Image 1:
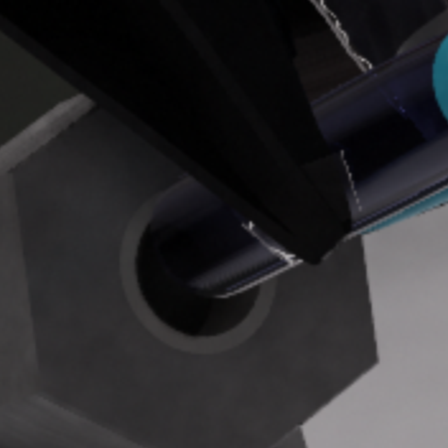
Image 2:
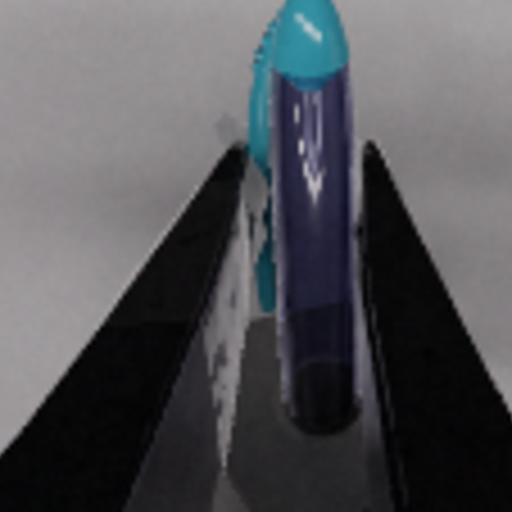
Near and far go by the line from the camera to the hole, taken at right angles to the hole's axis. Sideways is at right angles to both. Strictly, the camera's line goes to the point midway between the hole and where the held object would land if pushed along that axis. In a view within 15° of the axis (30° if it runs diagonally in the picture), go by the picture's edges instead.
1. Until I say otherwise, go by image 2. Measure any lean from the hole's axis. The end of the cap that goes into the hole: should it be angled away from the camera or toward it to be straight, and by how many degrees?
Toward the camera, 3.3°
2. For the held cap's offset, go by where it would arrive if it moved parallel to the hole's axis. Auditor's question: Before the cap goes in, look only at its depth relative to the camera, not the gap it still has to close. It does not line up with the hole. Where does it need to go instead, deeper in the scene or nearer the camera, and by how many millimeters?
Deeper in the scene, 2.5 mm
